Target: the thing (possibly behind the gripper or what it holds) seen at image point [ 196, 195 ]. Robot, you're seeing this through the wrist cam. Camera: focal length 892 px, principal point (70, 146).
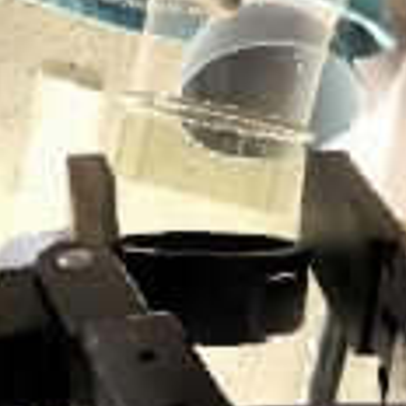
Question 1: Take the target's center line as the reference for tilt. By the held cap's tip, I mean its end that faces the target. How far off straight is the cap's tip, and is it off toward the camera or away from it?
3°, toward the camera
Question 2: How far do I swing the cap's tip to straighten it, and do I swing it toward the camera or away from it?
3°, away from the camera
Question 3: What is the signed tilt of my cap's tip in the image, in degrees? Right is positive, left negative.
-12°
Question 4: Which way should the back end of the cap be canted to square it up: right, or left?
It should be canted left.
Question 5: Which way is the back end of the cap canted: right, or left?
It's canted right.
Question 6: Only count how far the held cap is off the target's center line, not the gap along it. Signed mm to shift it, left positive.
3.4 mm
